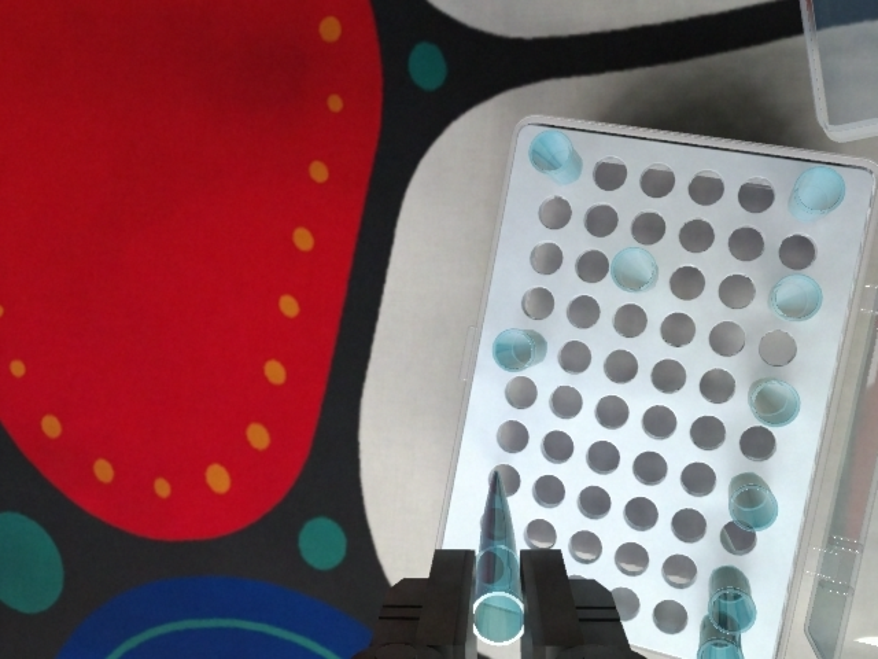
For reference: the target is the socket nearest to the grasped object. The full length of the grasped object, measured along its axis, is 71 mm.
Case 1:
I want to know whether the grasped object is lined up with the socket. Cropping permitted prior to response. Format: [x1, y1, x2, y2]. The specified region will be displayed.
[410, 390, 550, 530]
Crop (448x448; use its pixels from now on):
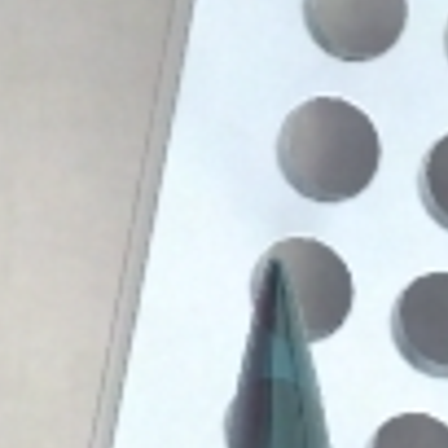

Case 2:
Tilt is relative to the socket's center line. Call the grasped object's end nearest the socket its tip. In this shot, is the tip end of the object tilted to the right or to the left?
It's tilted to the left.

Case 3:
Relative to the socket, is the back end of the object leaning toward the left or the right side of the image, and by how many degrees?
Toward the right side, 12 degrees

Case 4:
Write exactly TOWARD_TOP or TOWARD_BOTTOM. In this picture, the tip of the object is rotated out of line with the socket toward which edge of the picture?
TOWARD_TOP

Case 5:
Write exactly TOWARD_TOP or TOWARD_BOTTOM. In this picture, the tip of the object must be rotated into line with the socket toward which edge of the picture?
TOWARD_BOTTOM

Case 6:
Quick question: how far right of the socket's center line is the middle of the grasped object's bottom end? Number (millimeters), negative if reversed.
-2

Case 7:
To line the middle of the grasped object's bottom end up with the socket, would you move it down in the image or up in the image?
down

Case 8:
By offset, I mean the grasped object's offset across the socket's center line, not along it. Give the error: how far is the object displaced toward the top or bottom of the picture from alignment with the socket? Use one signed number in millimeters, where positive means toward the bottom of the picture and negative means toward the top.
-2 mm
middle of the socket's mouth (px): [301, 289]
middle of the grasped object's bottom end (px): [276, 266]
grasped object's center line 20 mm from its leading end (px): [277, 363]
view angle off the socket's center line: 16 degrees
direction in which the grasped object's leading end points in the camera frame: [0.06, -0.16, 0.99]
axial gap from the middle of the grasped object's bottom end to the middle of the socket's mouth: 1 mm
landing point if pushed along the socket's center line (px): [279, 264]
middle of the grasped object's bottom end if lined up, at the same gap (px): [298, 291]
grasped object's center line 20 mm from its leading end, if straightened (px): [212, 318]
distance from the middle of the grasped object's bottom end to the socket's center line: 2 mm
